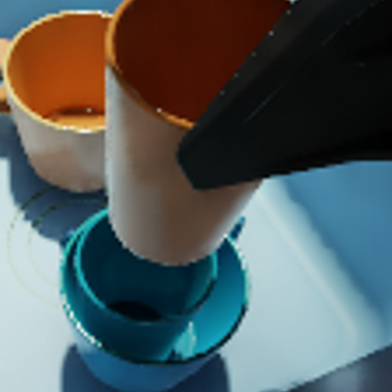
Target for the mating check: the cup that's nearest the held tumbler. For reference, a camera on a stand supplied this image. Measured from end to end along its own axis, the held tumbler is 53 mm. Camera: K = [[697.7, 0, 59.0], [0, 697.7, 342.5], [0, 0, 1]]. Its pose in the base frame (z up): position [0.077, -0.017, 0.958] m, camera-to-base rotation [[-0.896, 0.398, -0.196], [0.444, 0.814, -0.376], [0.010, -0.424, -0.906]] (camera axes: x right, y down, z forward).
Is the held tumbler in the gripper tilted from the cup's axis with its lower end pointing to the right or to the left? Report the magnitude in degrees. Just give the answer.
left, 1°

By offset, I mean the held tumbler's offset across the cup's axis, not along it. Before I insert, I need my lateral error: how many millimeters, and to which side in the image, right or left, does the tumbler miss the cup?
2.8 mm, right

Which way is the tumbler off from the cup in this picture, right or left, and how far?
Right, 2.8 mm

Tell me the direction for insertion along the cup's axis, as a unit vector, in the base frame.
[0.00, 0.00, -1.00]

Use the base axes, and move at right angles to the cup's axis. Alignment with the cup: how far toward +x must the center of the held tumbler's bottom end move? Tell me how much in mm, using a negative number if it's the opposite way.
0.7

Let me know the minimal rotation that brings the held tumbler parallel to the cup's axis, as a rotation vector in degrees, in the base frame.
[1, 1, 0]

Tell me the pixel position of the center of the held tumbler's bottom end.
(168, 215)

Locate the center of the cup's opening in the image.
(146, 260)

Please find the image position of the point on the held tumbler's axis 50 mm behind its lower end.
(213, 57)

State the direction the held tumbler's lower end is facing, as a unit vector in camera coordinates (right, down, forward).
[-0.03, 0.42, 0.91]

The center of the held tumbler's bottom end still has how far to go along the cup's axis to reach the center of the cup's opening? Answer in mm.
25.8 mm

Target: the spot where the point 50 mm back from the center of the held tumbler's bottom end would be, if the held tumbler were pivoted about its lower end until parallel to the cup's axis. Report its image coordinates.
(208, 57)

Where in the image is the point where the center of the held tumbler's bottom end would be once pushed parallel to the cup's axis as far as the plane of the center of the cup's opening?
(154, 268)
